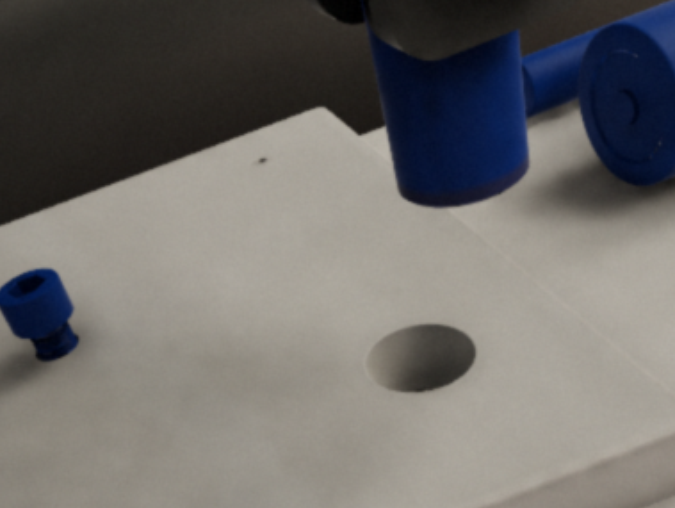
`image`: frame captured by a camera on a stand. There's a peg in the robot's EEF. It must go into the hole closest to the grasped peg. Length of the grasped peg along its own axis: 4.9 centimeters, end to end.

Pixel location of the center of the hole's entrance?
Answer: [418, 356]

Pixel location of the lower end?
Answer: [462, 177]

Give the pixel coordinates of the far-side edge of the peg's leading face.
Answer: [456, 151]

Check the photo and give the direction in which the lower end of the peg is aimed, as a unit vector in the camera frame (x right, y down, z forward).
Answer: [0.30, 0.75, 0.58]

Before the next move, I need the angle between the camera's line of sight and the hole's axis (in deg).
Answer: 52

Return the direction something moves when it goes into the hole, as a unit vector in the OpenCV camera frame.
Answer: [0.28, 0.75, 0.60]

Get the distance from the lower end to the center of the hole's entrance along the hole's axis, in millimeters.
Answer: 30.1

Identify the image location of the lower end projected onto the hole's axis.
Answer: [389, 181]

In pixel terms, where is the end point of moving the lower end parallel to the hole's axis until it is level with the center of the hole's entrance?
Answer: [481, 360]

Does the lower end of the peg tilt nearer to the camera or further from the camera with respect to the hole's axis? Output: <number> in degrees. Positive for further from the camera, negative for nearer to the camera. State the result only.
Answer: 0

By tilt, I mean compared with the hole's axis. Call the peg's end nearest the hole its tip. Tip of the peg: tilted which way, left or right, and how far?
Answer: 2° to the right

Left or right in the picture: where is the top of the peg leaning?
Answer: Left

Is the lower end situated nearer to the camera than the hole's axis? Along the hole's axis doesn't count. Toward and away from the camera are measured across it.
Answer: yes

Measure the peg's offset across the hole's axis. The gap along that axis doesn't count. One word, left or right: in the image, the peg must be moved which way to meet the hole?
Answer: left

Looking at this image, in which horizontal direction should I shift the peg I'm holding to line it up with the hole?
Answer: To the left.
